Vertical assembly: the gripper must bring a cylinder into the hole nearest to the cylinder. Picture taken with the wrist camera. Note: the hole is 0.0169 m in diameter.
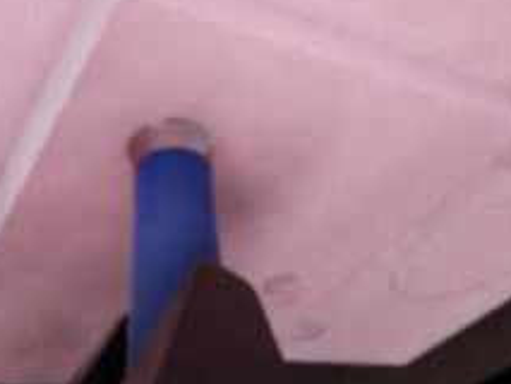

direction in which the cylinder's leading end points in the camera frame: [-0.03, -0.70, 0.71]
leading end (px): [173, 173]

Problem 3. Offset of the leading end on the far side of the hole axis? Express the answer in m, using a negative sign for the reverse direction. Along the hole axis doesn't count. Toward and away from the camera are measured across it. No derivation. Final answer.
-0.0004
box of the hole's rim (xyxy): [127, 118, 209, 173]
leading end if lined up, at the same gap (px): [174, 174]
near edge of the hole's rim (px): [162, 119]
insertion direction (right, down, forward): [-0.18, -0.73, 0.66]
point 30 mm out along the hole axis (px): [198, 277]

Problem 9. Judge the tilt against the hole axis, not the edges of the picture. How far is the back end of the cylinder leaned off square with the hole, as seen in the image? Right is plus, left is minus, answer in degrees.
-8°

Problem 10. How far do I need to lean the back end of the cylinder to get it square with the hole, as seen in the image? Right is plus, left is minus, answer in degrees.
8°

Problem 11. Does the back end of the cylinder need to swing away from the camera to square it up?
Yes

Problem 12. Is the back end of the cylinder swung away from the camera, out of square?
No
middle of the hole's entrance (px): [168, 147]
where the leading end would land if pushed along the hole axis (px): [167, 146]
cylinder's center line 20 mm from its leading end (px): [176, 260]
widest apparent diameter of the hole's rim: 83 px
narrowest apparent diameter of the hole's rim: 54 px
